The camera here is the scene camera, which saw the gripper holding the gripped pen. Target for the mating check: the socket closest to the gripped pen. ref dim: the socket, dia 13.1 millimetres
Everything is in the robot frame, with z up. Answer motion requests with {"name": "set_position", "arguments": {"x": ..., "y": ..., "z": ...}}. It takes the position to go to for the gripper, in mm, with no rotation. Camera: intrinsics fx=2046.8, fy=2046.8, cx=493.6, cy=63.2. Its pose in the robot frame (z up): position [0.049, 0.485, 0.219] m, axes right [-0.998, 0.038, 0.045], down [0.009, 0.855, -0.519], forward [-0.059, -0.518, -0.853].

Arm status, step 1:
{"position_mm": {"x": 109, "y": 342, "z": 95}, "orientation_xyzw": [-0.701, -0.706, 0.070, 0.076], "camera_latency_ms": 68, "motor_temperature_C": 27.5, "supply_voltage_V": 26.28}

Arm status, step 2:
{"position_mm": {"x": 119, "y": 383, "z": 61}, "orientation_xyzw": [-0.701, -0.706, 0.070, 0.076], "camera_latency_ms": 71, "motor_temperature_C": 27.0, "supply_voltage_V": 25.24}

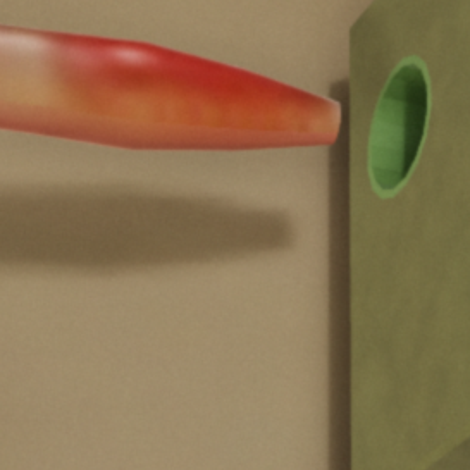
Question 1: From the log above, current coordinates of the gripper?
{"x": 119, "y": 383, "z": 61}
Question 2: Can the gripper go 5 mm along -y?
{"name": "set_position", "arguments": {"x": 119, "y": 378, "z": 61}}
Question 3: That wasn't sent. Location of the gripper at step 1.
{"x": 109, "y": 342, "z": 95}
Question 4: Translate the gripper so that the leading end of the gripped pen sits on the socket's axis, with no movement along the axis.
{"name": "set_position", "arguments": {"x": 120, "y": 381, "z": 59}}
